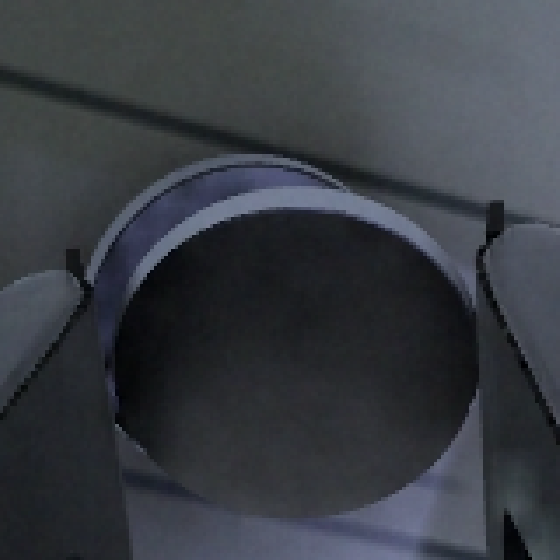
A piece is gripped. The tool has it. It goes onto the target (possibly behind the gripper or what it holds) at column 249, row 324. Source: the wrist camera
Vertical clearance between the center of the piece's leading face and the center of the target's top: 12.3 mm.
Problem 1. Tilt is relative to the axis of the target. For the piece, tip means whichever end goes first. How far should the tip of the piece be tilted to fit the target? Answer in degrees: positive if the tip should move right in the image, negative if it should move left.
-12°
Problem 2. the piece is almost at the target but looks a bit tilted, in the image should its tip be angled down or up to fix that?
its tip should be angled down.
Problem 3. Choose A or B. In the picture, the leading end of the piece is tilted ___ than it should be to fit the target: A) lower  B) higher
B
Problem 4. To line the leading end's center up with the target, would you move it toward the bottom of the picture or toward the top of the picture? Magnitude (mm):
2.4 mm down
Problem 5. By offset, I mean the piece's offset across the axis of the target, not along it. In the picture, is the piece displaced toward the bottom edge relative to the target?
No
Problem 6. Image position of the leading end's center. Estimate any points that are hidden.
[296, 338]
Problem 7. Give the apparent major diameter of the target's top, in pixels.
337
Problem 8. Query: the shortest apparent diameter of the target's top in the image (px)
313
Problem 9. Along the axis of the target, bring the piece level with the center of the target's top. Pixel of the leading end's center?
[249, 285]
